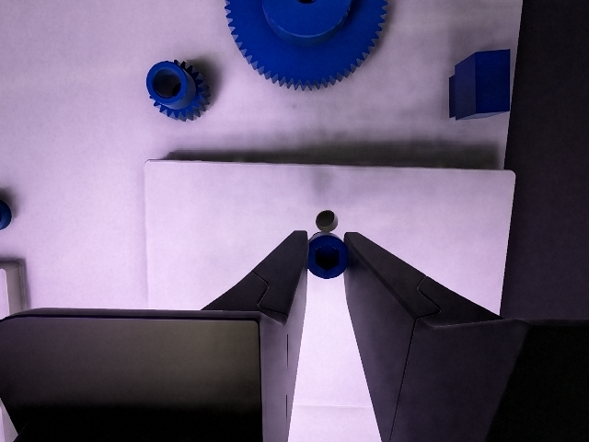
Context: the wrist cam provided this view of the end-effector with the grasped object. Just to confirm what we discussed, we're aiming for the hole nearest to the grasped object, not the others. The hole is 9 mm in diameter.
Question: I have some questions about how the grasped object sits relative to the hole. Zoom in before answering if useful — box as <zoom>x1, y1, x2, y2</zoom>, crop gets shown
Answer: <zoom>270, 190, 370, 290</zoom>
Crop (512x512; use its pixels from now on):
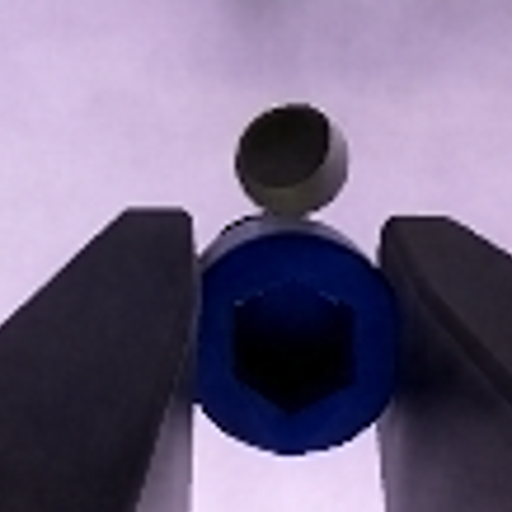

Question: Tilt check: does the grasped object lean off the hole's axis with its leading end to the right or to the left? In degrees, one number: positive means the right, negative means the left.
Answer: 1

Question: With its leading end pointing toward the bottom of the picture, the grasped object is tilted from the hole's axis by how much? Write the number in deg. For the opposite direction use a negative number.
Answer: 3

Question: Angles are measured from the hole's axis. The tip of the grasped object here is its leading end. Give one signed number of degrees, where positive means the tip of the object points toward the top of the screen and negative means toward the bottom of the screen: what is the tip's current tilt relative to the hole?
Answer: -3

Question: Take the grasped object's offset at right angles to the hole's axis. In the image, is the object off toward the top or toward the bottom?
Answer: Bottom

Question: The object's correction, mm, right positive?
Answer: 3.4 mm

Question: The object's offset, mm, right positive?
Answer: -3.4 mm

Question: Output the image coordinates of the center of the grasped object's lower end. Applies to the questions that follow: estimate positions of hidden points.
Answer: (263, 270)

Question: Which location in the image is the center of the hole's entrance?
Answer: (292, 160)

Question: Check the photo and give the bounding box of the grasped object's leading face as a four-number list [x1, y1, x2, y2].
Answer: [204, 211, 322, 328]

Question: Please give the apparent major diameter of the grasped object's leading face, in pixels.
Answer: 118 px

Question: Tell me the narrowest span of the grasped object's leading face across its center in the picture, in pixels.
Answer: 114 px

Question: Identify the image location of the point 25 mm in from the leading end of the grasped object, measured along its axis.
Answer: (286, 333)

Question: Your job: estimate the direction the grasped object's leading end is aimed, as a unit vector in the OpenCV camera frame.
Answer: [0.02, -0.09, 1.00]

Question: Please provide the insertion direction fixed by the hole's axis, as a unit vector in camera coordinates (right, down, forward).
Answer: [0.01, -0.15, 0.99]

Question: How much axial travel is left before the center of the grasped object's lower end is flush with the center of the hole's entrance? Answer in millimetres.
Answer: Hard to tell from nearly end-on: about 5 to 20 mm. A side view would help.

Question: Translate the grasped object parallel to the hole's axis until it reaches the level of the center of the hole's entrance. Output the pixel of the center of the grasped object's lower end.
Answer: (249, 226)

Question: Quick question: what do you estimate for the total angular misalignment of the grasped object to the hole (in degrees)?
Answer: 4°
